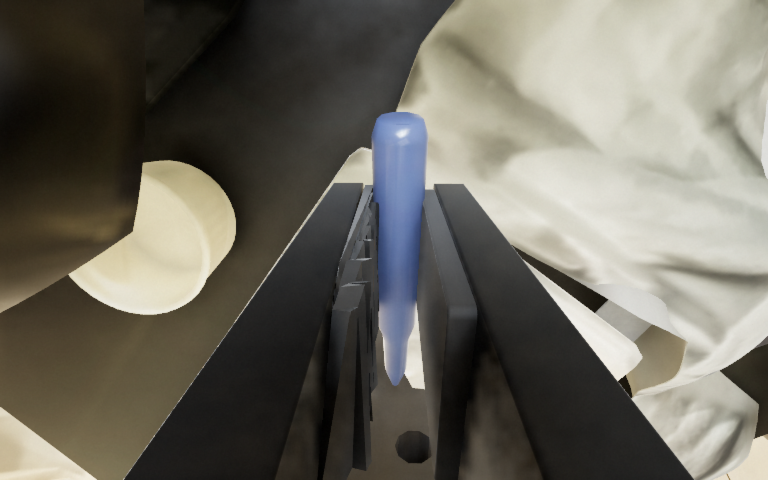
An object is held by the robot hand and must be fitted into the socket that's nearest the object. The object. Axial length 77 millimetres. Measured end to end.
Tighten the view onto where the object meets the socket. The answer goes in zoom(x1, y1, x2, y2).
zoom(230, 160, 550, 480)
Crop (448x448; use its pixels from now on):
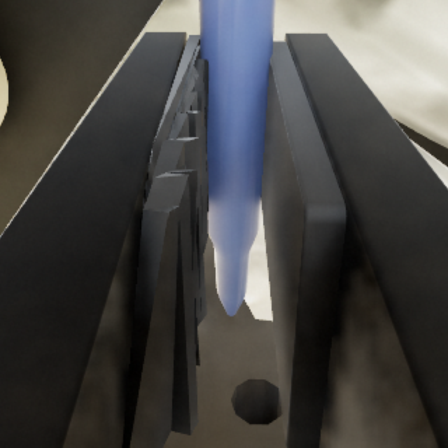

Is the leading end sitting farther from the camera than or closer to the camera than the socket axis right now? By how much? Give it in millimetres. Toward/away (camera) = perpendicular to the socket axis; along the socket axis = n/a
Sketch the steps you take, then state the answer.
Leading end at (231, 311), socket at (257, 400)
Gap along the axis ≈ 21.6 mm
Pushed straight in, it lands at (231, 388)
Its miss has a component of 11.4 px farther from the camera
Scale that way ≈ 3.93 px/mm
Offset = 11.4 / 3.93 = 2.9 mm
Final answer: farther, 2.9 mm

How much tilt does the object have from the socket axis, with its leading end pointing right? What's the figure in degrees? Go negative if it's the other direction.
-1

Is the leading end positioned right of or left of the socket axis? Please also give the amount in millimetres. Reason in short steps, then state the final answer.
Leading end at (231, 311), socket at (257, 400)
Gap along the axis ≈ 21.6 mm
Pushed straight in, it lands at (231, 388)
Its miss has a component of 27.1 px left
Scale that way ≈ 4.52 px/mm
Offset = 27.1 / 4.52 = 6.0 mm
Final answer: left, 6.0 mm

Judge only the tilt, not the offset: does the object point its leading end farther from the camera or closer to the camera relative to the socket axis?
farther

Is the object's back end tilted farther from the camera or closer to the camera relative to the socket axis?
closer

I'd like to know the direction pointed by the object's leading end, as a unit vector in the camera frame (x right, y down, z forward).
[0.01, 0.81, 0.59]

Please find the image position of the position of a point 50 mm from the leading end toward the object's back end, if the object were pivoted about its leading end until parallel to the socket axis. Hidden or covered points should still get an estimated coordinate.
(232, 85)

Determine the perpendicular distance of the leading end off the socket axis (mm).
6.7 mm
